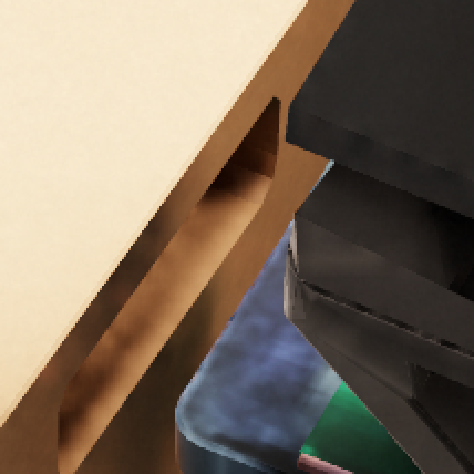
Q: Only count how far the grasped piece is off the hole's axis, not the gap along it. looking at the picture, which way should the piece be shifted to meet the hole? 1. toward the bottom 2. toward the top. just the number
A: 1
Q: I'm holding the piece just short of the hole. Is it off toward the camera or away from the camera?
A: It's off toward the camera.
